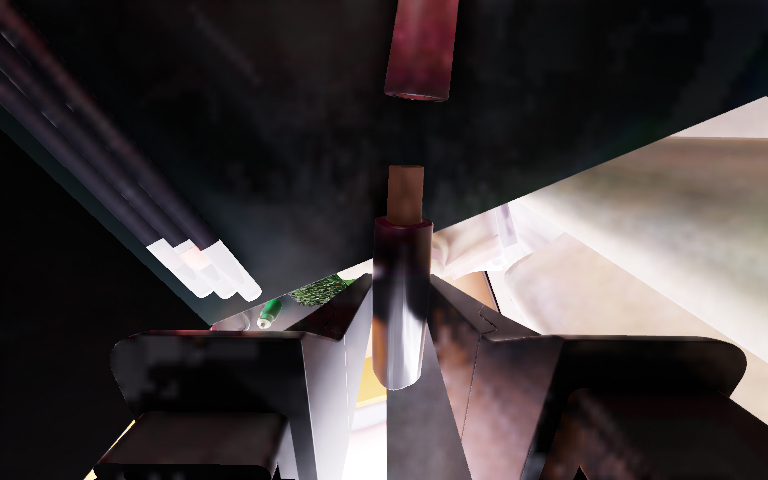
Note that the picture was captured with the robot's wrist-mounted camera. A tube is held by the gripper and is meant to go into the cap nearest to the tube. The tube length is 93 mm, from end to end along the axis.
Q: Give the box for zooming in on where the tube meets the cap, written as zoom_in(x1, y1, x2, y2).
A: zoom_in(280, 50, 540, 310)
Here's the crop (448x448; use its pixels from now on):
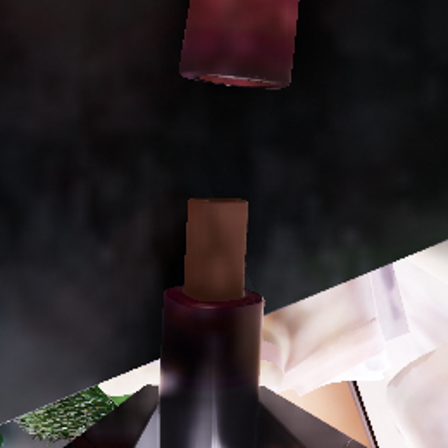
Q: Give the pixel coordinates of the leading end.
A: [217, 199]
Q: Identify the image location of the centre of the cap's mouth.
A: [233, 81]
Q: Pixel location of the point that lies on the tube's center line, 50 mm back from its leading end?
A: [207, 418]
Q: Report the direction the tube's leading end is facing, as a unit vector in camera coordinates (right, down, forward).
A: [0.02, -0.93, -0.36]
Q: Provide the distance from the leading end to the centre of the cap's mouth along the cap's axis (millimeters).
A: 19.9 mm
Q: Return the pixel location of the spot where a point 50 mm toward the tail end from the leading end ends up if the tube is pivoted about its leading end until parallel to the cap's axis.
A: [188, 406]
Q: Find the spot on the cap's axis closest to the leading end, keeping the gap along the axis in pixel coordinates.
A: [217, 199]
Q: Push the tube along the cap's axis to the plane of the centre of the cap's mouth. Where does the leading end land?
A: [234, 81]
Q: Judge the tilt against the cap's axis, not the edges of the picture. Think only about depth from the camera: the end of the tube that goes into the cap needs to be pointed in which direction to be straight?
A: Toward the camera
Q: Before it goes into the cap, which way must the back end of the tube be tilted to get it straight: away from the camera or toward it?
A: The back end must be tilted 5° away from the camera.
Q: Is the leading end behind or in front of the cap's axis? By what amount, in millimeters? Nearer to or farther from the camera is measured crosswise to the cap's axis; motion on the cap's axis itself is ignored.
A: Can't tell exactly from this view: probably between 4.0 mm in front and 10.0 mm behind. A closer look or another angle would help.
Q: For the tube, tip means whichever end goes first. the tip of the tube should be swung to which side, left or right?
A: right
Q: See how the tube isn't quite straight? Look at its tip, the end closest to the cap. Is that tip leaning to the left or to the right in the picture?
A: Left
